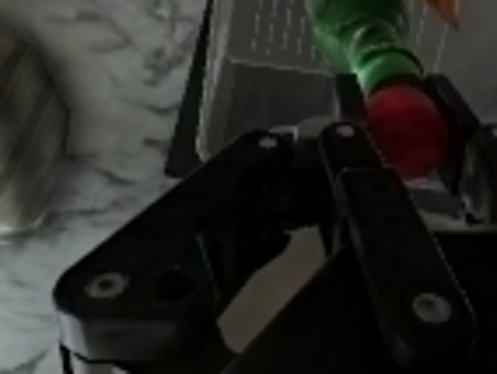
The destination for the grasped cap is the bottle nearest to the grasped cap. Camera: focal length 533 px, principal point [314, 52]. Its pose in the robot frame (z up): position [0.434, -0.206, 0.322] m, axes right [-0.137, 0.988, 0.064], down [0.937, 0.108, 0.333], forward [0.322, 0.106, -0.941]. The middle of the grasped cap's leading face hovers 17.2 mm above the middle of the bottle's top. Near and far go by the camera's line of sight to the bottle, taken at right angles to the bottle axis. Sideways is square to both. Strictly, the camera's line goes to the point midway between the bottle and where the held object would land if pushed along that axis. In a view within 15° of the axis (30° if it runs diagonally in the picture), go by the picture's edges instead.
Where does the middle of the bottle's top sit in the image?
[399, 101]
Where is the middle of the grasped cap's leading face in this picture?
[396, 123]
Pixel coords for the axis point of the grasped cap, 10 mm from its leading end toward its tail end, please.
[403, 139]
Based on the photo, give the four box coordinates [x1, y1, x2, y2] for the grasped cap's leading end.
[356, 86, 436, 158]
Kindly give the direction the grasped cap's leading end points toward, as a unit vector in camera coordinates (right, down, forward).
[-0.06, -0.33, 0.94]
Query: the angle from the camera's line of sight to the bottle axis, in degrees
28 deg
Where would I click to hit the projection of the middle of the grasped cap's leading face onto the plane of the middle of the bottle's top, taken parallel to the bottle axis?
[385, 99]
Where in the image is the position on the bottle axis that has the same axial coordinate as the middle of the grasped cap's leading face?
[412, 126]
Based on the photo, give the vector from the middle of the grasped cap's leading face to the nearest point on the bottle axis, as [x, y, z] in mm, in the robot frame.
[0.5, 4.9, 0.0]
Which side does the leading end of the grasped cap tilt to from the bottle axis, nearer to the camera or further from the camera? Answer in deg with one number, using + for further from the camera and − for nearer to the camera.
0
